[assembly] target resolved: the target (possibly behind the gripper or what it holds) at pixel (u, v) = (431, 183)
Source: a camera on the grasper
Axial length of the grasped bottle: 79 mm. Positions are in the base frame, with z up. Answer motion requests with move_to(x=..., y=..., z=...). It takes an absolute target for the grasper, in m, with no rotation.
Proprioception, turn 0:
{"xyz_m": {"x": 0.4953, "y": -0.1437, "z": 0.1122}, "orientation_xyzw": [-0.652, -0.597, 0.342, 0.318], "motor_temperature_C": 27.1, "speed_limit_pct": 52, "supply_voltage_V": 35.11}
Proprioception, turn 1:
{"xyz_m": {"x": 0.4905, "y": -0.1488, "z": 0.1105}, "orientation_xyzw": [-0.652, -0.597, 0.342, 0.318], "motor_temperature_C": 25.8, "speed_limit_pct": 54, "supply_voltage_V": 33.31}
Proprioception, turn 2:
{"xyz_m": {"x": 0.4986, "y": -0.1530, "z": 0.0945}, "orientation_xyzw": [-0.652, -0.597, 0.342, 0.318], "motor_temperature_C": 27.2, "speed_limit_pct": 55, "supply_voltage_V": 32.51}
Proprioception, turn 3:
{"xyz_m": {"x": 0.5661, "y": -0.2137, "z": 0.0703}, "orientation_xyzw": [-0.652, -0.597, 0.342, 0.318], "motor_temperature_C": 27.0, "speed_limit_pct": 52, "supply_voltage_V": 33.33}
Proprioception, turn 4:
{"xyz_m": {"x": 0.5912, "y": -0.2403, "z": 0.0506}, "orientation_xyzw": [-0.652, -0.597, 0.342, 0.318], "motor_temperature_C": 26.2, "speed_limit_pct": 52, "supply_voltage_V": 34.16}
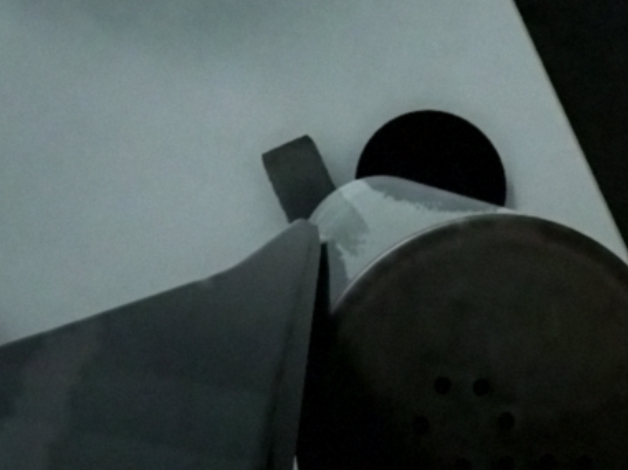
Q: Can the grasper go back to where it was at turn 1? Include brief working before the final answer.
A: Now at {"x": 0.5912, "y": -0.2403, "z": 0.0506}
Move by {"x": -0.1007, "y": 0.0915, "z": 0.0599}
x: 0.5912 - 0.1007 = 0.4905
y: -0.2403 + 0.0915 = -0.1488
z: 0.0506 + 0.0599 = 0.1105
=> move_to(x=0.4905, y=-0.1488, z=0.1105)
